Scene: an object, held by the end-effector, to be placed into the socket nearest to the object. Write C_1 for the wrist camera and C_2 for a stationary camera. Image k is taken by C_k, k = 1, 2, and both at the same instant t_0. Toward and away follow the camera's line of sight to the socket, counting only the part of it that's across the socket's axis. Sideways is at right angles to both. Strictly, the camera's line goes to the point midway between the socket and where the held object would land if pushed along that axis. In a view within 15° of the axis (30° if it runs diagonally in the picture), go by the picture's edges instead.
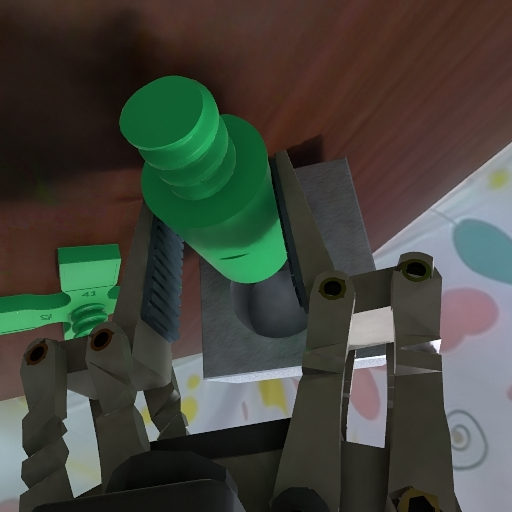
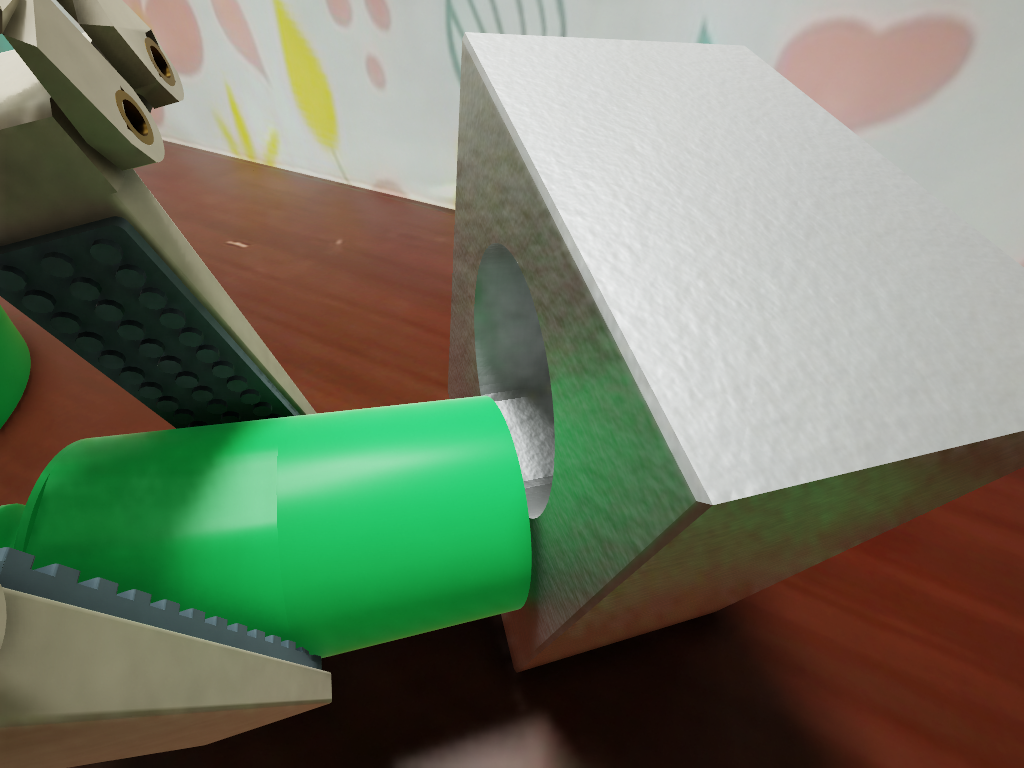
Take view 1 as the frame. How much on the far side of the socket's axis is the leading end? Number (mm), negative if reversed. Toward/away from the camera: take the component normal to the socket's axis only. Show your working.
View 1: leading end at [249, 242], socket at [277, 287]
View 2: leading end at [495, 498], socket at [505, 382]
Let g be the gap along the axis, d the offset away from view 1's camera, and s the offset to the right in view 1
s ≈ -0.6 mm
In view 1 it looks 26.3 mm out along the axis: 0.33 g + 0.94 d + 0.01 s = 26.3
In view 2 it looks 5.3 mm out along the axis: 0.97 g + 0.14 d + 0.2 s = 5.3
Solving: g = 1.6 mm, d = 27.4 mm
Answer: 27.4
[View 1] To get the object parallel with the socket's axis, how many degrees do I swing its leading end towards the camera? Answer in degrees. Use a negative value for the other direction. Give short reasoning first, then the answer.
If it were straight, the object would be seen about 28° from end-on
It's seen about 25° from end-on
Its rear end leans 28 - 25 = 3° closer to the camera, so its leading end points farther from the camera
Answer: 3
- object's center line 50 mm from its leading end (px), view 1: [218, 193]
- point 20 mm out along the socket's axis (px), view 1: [269, 273]
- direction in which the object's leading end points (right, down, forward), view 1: [0.21, 0.32, 0.92]
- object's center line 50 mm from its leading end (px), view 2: [217, 546]
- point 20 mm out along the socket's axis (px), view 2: [388, 399]
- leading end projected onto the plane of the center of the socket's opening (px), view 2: [504, 496]
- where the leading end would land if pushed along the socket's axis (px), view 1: [250, 244]
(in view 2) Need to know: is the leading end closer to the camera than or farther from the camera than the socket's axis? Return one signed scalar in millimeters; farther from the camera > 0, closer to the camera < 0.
17.3
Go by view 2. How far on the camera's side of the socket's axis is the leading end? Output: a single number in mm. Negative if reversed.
-17.3
